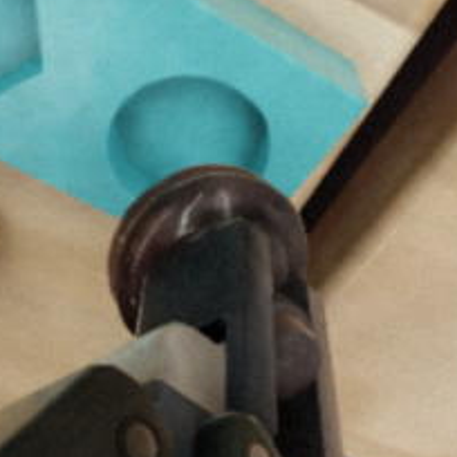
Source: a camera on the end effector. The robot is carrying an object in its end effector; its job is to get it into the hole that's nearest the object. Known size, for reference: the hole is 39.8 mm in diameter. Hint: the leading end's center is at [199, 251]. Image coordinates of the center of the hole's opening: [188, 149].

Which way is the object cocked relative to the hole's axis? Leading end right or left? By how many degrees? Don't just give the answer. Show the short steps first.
Leading end at [199, 251]
30 mm back along its center line: [263, 336]
If it were straight, that would be at [192, 374]
The difference has a component of 67.6 px right
At about 6.49 px/mm, that's 67.6 / 6.49 = 10.4 mm
Its tail end leans asin(10.4 / 30) = 20° that way, so its leading end points left
Answer: left, 20 degrees

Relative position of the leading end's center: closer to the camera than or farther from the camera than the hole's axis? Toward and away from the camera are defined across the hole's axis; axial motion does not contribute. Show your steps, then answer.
Leading end at [199, 251], hole at [188, 149]
Gap along the axis ≈ 42.7 mm
Pushed straight in, it lands at [206, 137]
Its miss has a component of 13.1 px closer to the camera
Scale that way ≈ 3.56 px/mm
Offset = 13.1 / 3.56 = 3.7 mm
Answer: closer

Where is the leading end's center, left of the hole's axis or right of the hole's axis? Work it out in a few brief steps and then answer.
Leading end at [199, 251], hole at [188, 149]
Gap along the axis ≈ 42.7 mm
Pushed straight in, it lands at [206, 137]
Its miss has a component of 16.4 px right
Scale that way ≈ 4.14 px/mm
Offset = 16.4 / 4.14 = 4.0 mm
Answer: right

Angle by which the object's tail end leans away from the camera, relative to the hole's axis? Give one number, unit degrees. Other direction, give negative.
-14
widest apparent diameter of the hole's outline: 162 px
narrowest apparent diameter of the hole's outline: 139 px
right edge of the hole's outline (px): [271, 155]
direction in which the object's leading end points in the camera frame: [-0.33, -0.34, 0.88]
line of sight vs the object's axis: 33 degrees
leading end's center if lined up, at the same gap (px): [177, 264]
